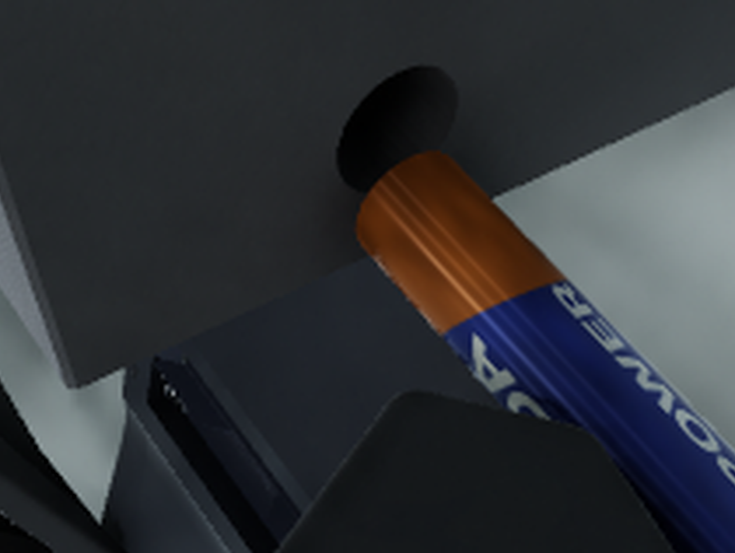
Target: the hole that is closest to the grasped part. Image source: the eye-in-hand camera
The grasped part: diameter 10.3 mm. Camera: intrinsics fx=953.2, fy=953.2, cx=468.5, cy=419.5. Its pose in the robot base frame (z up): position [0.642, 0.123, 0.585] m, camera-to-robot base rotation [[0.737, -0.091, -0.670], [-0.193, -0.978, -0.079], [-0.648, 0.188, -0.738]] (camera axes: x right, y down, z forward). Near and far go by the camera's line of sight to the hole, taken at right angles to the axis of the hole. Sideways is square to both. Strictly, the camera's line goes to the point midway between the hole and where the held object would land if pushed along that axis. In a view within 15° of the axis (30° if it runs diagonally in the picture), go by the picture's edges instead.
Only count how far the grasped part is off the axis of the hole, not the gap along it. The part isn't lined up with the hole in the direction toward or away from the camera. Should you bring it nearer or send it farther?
Nearer
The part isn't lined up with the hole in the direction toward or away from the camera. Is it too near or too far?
Too far
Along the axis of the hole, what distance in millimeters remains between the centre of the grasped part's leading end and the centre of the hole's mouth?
0 mm
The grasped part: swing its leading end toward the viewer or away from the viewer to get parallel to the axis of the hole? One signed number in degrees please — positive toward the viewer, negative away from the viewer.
-0.4
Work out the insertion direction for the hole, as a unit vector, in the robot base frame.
[-0.62, 0.78, 0.00]
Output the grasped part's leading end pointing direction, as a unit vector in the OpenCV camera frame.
[-0.61, -0.71, 0.35]
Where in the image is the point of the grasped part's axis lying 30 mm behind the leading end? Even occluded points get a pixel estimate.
[637, 453]
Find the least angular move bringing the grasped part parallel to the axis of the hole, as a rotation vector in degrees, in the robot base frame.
[0, 0, 1]
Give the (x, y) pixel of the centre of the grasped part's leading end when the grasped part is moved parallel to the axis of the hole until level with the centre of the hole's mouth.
[397, 192]
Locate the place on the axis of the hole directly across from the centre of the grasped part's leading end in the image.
[399, 132]
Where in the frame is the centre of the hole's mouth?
[398, 131]
